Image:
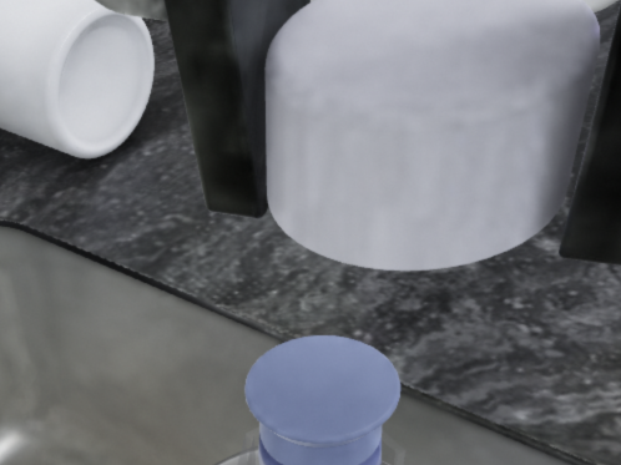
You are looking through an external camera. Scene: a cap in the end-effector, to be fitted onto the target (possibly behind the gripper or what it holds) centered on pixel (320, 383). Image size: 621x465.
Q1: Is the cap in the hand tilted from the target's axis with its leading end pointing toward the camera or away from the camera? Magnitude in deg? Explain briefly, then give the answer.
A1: If it were straight, the cap would be seen about 57° from end-on
It's seen about 56° from end-on
Its rear end leans 57 - 56 = 1° toward the camera, so its leading end points away from the camera
So: 1° away
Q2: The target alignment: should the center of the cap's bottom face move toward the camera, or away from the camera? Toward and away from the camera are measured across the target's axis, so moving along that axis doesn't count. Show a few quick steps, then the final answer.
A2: Leading end at (409, 183), target at (320, 383)
Gap along the axis ≈ 28.3 mm
Pushed straight on, it lands at (390, 364)
Its miss has a component of 21.6 px away from the camera
Scale that way ≈ 5.03 px/mm
Offset = 21.6 / 5.03 = 4.3 mm
So: Toward
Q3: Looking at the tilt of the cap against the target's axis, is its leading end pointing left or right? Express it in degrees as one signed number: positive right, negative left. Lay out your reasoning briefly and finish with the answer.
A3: Leading end at (409, 183)
10 mm back along its center line: (418, 102)
If it were straight, that would be at (418, 101)
The difference has a component of 0.5 px left
At about 10.09 px/mm, that's 0.5 / 10.09 = 0.0 mm
Its rear end leans asin(0.0 / 10) = 0° that way
So: 0
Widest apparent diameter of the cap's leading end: 300 px
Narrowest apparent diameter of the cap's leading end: 163 px
